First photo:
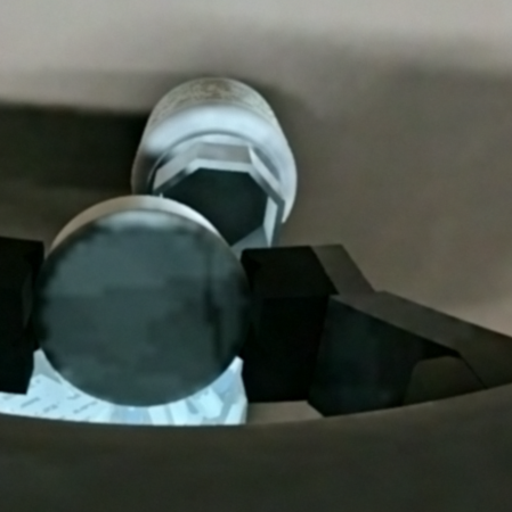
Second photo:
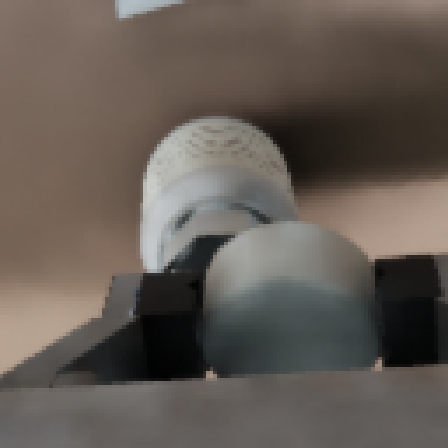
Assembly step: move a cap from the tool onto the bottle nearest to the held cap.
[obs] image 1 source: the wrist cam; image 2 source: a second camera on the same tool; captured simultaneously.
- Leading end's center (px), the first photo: (138, 286)
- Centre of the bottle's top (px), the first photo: (215, 222)
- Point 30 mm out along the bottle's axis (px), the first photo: (219, 316)
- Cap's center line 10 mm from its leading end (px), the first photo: (141, 306)
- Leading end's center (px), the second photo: (291, 286)
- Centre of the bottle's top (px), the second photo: (225, 288)
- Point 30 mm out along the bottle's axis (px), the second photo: (233, 379)
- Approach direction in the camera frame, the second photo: [-0.06, -0.36, 0.93]
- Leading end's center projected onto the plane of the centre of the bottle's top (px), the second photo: (284, 252)
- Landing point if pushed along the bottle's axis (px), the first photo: (146, 249)
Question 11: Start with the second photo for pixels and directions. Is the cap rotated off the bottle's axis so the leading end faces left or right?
Right
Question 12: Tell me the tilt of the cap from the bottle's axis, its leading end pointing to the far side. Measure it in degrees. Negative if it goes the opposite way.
-14
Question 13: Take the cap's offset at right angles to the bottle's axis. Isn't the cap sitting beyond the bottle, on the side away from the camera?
No
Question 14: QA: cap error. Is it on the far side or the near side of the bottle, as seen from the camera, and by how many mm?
Near side, 5.7 mm
